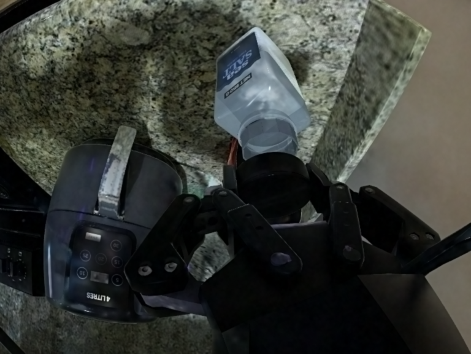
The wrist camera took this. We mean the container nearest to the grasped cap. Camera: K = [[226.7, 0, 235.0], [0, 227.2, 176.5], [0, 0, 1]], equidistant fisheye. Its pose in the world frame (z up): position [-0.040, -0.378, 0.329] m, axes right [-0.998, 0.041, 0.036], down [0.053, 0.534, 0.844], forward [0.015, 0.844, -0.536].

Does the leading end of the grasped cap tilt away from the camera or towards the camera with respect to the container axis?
away

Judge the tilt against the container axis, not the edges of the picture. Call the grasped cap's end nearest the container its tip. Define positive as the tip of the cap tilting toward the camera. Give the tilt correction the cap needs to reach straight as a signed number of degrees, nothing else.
6

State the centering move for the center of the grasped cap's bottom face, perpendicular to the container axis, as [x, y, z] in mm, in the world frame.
[-5.2, 12.1, 0.0]

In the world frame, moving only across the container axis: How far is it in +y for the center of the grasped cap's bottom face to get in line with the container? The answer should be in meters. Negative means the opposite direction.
0.012

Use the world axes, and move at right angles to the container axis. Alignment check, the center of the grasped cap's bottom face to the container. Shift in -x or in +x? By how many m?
0.005 m -x

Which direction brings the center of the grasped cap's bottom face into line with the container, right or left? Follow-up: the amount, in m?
0.003 m right

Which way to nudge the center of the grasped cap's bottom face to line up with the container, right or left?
right

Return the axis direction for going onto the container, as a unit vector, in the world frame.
[0.00, 0.00, -1.00]

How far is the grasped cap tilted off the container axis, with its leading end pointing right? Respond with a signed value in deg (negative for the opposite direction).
-1

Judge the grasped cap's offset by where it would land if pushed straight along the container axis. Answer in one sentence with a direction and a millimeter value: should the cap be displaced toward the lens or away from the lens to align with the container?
It should be displaced 13 mm away from the lens.

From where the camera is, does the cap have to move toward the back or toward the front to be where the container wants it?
back

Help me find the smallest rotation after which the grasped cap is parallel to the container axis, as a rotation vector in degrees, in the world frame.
[-6, 0, 0]
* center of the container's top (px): [270, 151]
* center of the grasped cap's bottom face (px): [270, 178]
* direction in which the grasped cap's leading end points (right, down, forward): [-0.04, -0.78, 0.62]
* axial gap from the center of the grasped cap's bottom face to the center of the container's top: 0.034 m
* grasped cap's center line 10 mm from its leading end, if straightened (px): [272, 190]
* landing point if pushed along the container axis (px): [265, 142]
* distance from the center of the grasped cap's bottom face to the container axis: 0.013 m
